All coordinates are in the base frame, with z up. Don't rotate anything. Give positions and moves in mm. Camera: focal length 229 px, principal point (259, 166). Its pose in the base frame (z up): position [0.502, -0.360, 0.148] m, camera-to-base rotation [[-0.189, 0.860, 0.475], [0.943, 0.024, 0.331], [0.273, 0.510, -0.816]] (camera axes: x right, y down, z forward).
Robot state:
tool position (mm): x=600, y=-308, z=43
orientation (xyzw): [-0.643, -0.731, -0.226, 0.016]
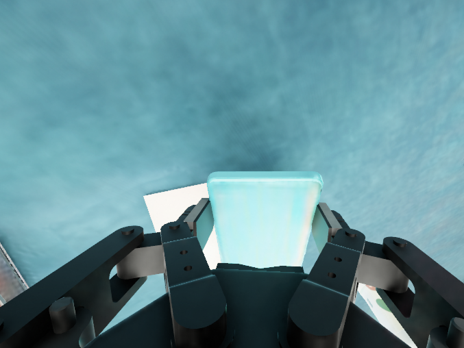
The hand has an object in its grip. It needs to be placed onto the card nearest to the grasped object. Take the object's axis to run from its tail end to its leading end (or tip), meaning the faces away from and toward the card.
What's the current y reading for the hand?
-308
